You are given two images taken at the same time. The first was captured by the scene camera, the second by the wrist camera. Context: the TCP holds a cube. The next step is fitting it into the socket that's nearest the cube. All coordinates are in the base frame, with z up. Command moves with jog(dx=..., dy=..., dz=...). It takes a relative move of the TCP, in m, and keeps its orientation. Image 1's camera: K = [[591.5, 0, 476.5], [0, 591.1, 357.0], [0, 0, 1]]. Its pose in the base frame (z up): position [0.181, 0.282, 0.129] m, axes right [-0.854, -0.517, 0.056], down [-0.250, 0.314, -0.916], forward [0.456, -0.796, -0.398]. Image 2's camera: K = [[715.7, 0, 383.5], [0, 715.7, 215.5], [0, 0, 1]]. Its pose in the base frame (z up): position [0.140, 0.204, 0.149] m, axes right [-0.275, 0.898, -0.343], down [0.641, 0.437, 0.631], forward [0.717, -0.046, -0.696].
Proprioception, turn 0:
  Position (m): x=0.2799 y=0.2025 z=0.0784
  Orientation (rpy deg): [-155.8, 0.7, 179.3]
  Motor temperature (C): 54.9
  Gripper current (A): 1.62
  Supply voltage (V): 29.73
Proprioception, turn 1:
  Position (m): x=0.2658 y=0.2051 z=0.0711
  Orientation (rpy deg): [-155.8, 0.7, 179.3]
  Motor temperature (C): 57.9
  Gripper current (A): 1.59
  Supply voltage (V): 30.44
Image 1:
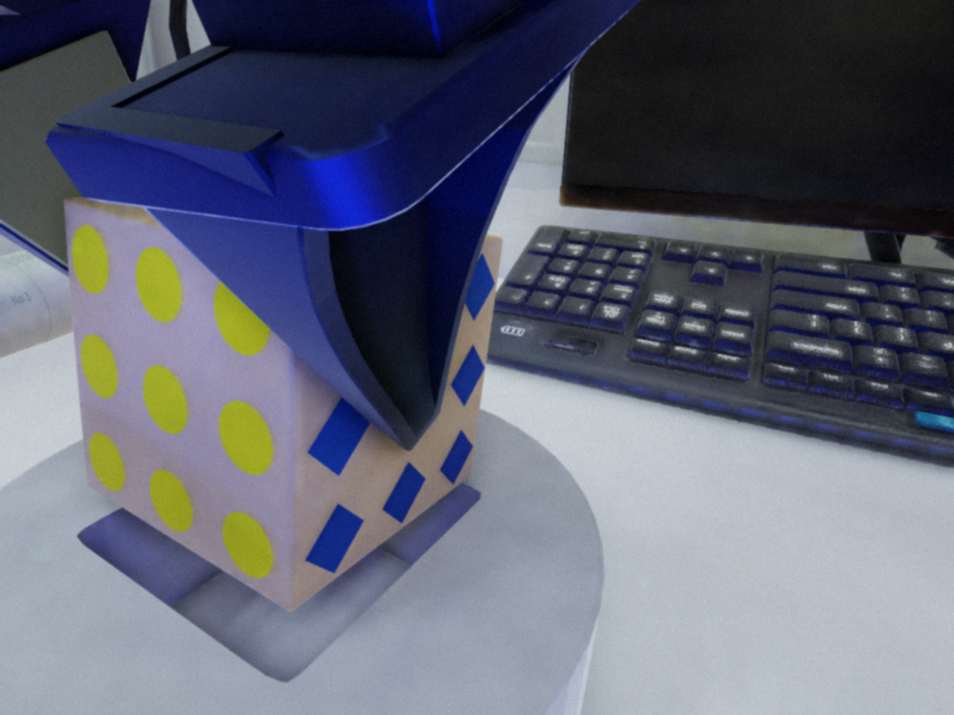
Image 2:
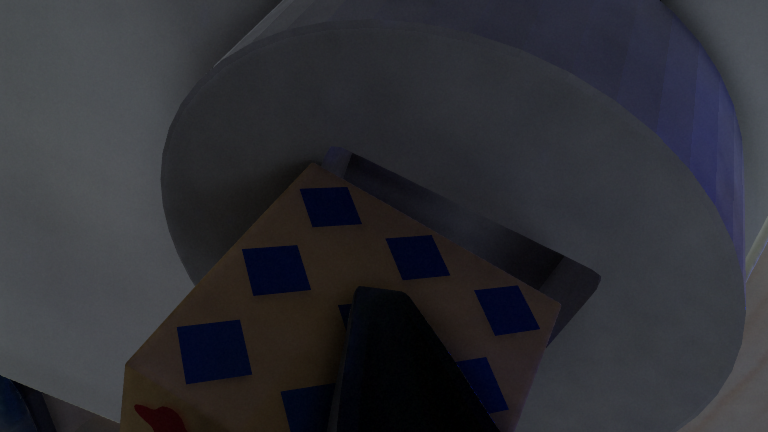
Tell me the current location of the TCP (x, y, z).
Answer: x=0.2658 y=0.2051 z=0.0711
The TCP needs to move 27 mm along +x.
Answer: jog(dx=0.0270, dy=0.0000, dz=0.0000)
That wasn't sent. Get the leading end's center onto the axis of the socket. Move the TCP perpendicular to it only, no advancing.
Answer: jog(dx=-0.0030, dy=0.0032, dz=0.0000)
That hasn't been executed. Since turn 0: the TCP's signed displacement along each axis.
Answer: x=-0.0141 y=0.0026 z=-0.0073
